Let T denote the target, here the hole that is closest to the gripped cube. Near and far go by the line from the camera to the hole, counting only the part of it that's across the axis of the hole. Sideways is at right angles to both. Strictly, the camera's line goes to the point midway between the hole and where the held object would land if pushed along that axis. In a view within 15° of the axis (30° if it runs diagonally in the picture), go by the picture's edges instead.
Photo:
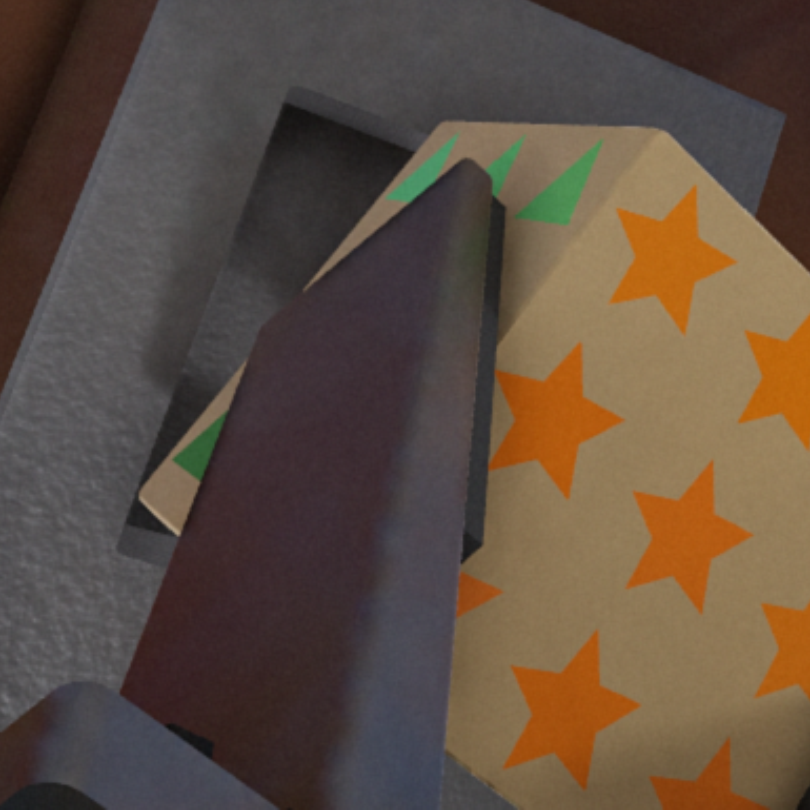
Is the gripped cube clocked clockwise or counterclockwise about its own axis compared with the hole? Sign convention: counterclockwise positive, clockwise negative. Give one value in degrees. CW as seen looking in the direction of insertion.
-21
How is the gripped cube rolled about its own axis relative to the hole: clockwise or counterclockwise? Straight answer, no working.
Clockwise
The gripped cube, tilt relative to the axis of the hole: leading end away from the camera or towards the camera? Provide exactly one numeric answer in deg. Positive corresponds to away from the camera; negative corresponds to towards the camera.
0
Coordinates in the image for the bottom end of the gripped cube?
(461, 438)
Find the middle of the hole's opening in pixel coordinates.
(419, 378)
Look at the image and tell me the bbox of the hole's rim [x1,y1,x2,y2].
[112, 81, 676, 658]
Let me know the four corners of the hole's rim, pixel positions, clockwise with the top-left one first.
(291, 81), (676, 231), (540, 658), (112, 554)
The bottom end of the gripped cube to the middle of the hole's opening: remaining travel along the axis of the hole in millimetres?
14 mm
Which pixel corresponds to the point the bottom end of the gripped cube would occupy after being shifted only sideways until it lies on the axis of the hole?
(460, 394)
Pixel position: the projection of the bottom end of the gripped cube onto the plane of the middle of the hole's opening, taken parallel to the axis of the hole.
(419, 420)
